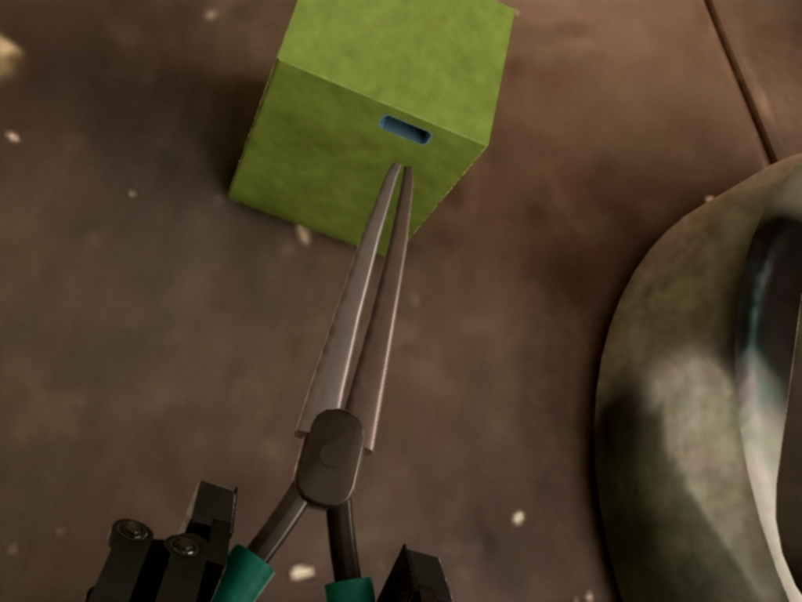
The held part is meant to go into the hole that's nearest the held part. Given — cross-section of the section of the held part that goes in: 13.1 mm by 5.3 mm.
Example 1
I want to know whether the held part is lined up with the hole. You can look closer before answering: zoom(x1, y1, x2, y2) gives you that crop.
zoom(300, 110, 510, 320)
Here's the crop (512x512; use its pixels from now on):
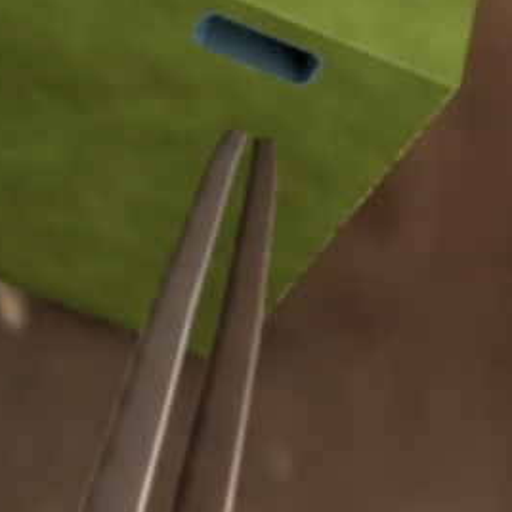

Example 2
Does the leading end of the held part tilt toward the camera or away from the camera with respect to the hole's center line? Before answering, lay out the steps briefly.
Leading end at [250, 137]
30 mm back along its center line: [195, 362]
If it were straight, that would be at [195, 358]
The difference has a component of 3.6 px away from the camera
At about 4.42 px/mm, that's 3.6 / 4.42 = 0.8 mm
Its tail end leans asin(0.8 / 30) = 2° that way, so its leading end points toward the camera
=> toward

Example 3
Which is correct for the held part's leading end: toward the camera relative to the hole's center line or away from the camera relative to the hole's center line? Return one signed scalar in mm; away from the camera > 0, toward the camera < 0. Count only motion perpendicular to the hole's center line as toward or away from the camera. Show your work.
Leading end at [250, 137], hole at [256, 49]
Gap along the axis ≈ 6.3 mm
Pushed straight in, it lands at [261, 93]
Its miss has a component of 41.4 px away from the camera
Scale that way ≈ 5.3 px/mm
Offset = 41.4 / 5.3 = 7.8 mm
=> +7.8

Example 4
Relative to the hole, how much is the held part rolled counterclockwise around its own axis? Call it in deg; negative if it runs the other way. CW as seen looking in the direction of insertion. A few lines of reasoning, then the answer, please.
Across its leading end, its midline runs from [224, 129] to [276, 145]
Matched to the hole, that would run from [225, 127] to [275, 146]
So it's rolled about 7° counterclockwise
=> +7

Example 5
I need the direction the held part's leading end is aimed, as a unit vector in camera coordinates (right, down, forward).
[0.20, -0.89, 0.42]
